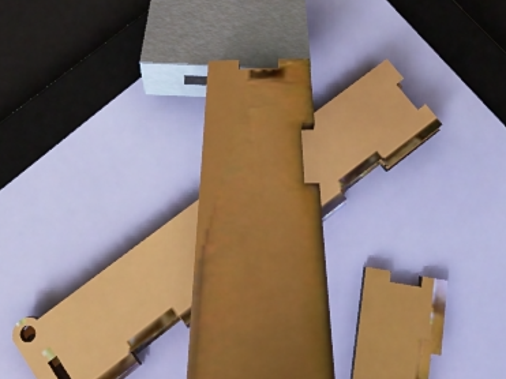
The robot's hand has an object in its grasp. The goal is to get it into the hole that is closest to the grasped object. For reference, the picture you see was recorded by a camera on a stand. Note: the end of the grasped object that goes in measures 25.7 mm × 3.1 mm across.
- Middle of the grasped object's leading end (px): x=258, y=63
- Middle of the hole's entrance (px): x=232, y=81
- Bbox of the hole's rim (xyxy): [183, 75, 281, 88]
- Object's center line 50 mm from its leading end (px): x=259, y=247
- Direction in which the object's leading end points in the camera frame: [0.05, -0.82, 0.58]
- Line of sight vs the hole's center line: 47°
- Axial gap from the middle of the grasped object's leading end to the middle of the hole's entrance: 3 mm
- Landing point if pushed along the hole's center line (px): x=258, y=56

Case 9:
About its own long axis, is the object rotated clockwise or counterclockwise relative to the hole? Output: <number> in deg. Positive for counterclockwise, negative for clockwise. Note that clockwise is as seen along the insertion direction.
6

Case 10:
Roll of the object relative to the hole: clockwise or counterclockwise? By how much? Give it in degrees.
Counterclockwise, 6°

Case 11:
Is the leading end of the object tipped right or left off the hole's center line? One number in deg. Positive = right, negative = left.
0

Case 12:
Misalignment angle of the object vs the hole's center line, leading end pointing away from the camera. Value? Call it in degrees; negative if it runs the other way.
-2

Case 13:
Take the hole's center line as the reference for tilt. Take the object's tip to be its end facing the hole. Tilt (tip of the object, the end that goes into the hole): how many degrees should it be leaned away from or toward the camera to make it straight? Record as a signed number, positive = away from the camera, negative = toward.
2°

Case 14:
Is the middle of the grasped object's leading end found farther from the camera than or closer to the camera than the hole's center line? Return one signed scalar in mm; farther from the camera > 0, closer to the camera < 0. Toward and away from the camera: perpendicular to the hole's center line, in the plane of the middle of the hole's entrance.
-10

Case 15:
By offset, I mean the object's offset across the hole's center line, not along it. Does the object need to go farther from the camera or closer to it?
Farther from the camera, by 10 mm.
